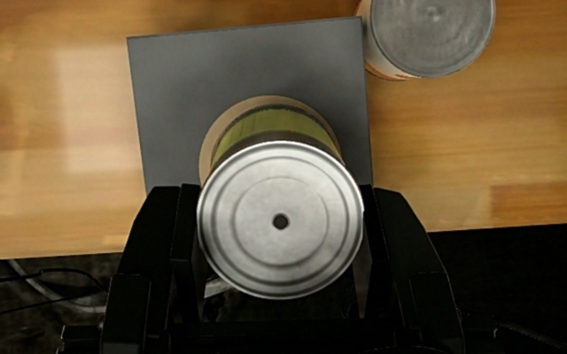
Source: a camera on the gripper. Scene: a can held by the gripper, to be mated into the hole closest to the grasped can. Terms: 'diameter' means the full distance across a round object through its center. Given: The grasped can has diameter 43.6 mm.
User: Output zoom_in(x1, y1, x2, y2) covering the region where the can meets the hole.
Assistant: zoom_in(150, 70, 390, 310)
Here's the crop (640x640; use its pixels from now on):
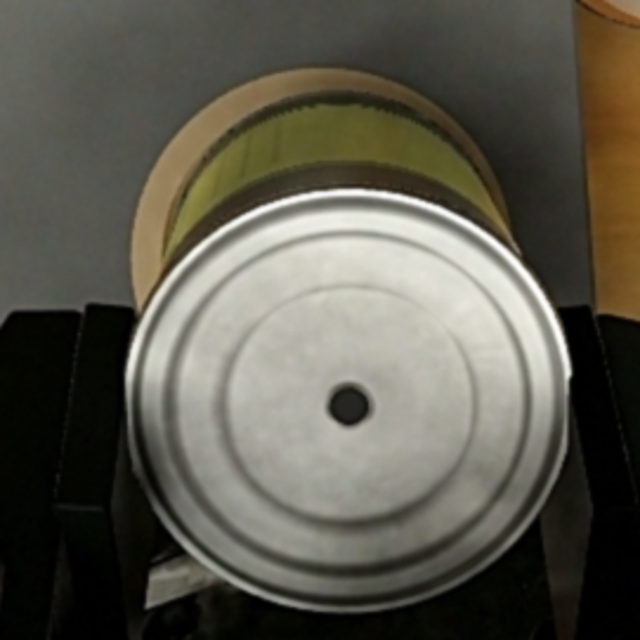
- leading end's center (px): (336, 251)
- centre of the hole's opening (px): (322, 261)
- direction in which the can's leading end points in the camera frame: [-0.03, -0.27, 0.96]
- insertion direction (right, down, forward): [-0.02, -0.14, 0.99]

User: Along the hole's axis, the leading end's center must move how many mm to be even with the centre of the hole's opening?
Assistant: Unclear from nearly end-on: probably 0 to 21 mm. A look from the side would settle it.
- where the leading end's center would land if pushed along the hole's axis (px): (336, 242)

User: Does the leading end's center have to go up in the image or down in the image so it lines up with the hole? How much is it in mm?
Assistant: 2.6 mm down

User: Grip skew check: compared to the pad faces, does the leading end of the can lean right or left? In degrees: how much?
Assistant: 0 degrees

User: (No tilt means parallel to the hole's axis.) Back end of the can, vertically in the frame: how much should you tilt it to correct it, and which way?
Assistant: 7°, up

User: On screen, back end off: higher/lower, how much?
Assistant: Lower, 7°

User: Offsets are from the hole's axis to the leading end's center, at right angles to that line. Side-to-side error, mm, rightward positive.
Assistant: 1.9 mm

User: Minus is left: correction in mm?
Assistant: -1.9 mm
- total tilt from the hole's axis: 7 degrees
